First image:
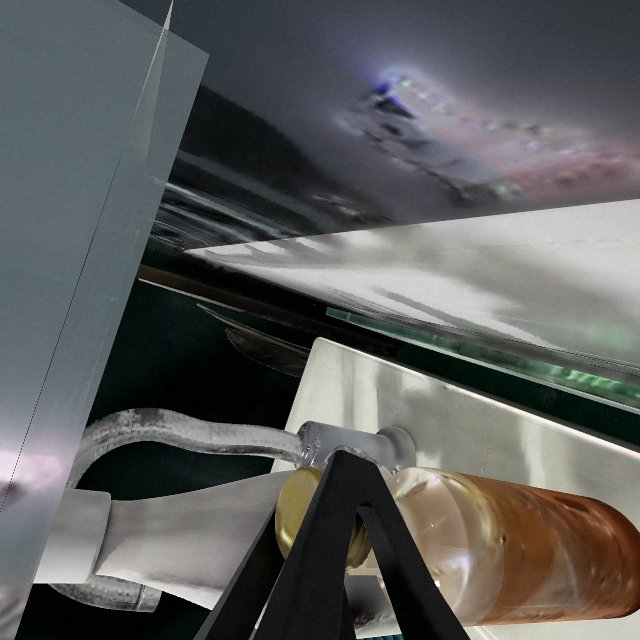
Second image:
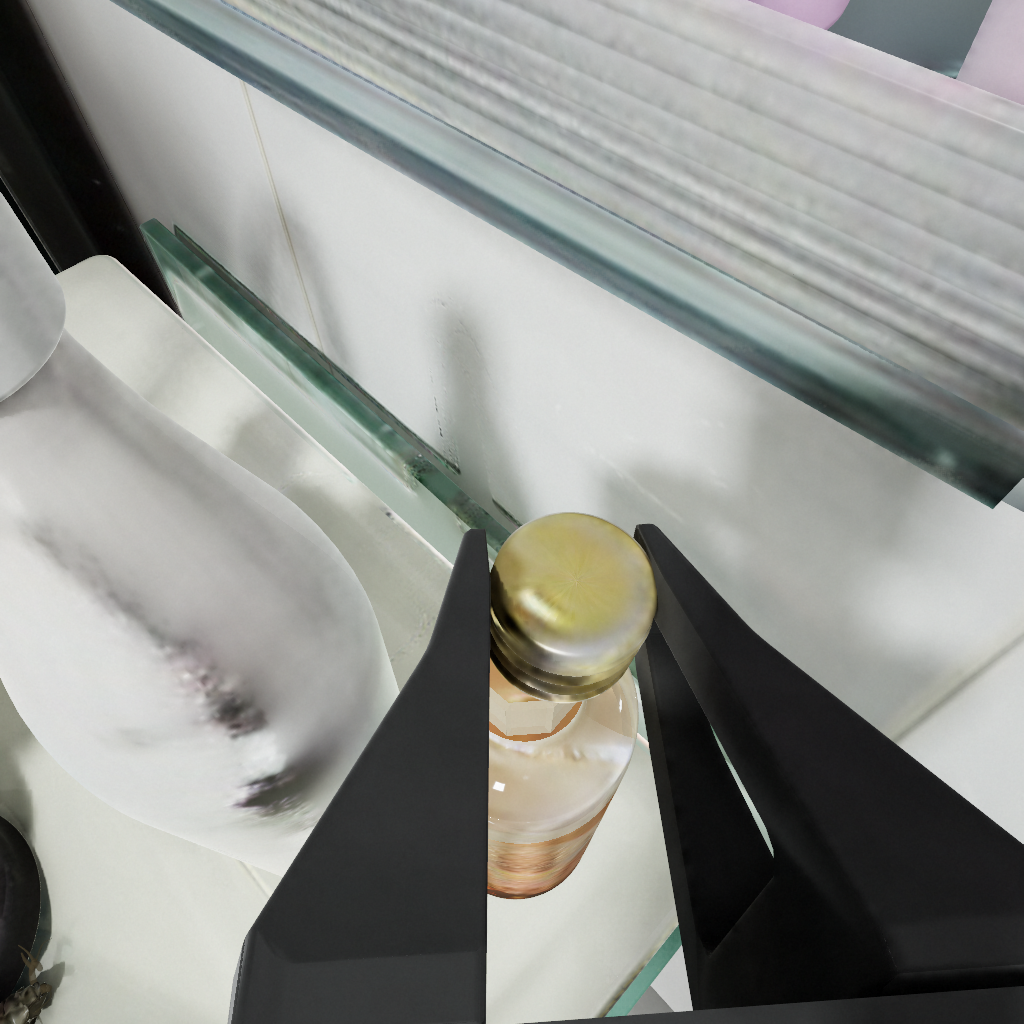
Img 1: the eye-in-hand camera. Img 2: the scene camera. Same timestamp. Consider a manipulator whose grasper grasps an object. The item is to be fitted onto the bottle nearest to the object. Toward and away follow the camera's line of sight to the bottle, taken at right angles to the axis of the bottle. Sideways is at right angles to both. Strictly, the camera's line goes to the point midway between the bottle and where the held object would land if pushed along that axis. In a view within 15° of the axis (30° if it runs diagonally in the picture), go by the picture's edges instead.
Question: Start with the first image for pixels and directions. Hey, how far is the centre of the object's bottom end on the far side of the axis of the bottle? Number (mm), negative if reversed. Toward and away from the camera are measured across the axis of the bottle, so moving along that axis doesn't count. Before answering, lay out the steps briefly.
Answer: The first image: leading end at (346, 519), bottle at (351, 535)
The second image: leading end at (559, 627), bottle at (524, 654)
Let g be the gap along the axis, d the offset away from the first image's camera, and s the offset downward in the first image
s ≈ -4.1 mm
In the first image it looks 1.6 mm out along the axis: 0.81 g + 0.58 d + 0.01 s = 1.6
In the second image it looks 5.8 mm across the axis (right is positive): -0.97 d - 0.25 s = 5.8
Solving: g = 5.6 mm, d = -4.9 mm
So: -4.9
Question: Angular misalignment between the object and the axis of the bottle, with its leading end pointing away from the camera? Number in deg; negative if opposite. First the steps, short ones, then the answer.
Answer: If it were straight, the object would be seen about 55° from end-on
It's seen about 51° from end-on
Its tail end leans 55 - 51 = 4° towards the camera, so its leading end points away from the camera
So: 4
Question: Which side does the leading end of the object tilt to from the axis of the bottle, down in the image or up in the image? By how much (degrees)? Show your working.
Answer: Leading end at (346, 519)
10 mm back along its center line: (319, 517)
If it were straight, that would be at (317, 516)
The difference has a component of 0.1 px down in the image
At about 3.89 px/mm, that's 0.1 / 3.89 = 0.0 mm
Its tail end leans asin(0.0 / 10) = 0° that way
So: 0 degrees
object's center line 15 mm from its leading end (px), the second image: (571, 589)
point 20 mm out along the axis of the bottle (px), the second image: (525, 604)
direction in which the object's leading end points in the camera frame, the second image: [-0.07, 0.51, 0.86]
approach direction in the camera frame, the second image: [0.01, 0.53, 0.85]
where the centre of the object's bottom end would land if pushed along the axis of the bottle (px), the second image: (558, 640)
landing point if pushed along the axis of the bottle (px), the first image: (361, 520)
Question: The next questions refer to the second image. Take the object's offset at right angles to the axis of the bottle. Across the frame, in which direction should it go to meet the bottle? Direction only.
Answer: left
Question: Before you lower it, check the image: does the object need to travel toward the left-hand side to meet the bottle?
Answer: Yes
